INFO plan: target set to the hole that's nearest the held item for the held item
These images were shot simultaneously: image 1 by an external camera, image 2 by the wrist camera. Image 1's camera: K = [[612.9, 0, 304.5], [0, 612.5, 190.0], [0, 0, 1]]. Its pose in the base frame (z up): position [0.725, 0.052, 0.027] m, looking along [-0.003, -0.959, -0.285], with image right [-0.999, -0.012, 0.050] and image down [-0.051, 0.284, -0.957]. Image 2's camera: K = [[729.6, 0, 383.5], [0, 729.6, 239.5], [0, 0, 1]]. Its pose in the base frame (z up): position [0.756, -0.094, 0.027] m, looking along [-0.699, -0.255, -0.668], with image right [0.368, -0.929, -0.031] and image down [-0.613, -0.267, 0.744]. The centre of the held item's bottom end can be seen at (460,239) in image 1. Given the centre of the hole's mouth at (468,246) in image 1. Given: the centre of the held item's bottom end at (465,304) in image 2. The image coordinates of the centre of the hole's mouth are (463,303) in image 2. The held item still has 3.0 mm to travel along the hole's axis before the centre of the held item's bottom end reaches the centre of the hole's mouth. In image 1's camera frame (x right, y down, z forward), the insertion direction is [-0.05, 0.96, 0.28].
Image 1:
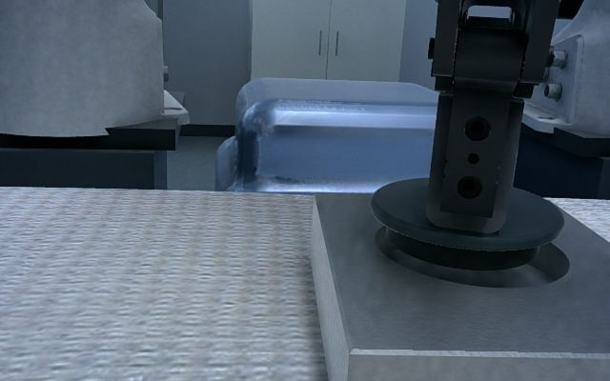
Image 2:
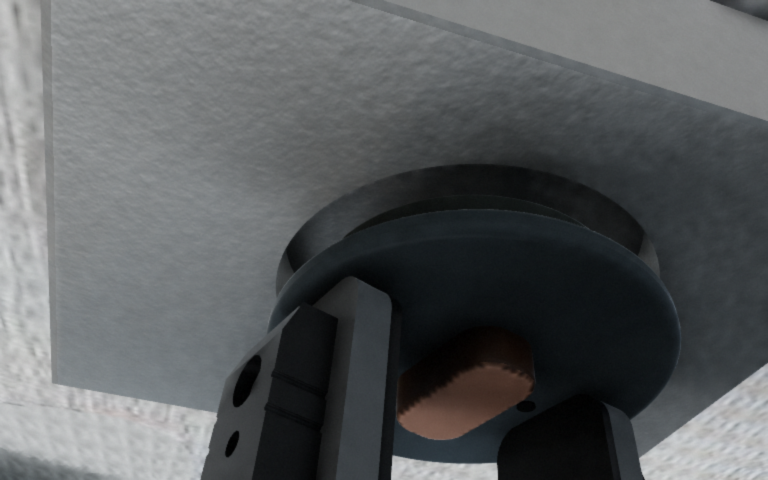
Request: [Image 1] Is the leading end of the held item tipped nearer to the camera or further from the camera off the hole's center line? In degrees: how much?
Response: 1° further
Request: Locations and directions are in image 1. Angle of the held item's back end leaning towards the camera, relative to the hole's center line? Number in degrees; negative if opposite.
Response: 1
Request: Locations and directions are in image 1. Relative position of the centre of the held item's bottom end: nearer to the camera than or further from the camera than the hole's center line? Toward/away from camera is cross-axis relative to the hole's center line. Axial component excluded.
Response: nearer
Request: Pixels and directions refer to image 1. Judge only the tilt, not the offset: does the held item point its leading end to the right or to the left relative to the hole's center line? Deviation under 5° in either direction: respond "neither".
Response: neither
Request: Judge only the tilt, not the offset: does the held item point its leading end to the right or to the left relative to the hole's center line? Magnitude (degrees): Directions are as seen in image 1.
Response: 1° right
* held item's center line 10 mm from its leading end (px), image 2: (467,356)
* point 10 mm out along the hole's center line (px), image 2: (466,354)
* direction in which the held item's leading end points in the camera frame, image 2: [0.04, -0.73, 0.69]
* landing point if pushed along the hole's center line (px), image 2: (464,289)
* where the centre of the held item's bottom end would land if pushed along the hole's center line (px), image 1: (459,248)
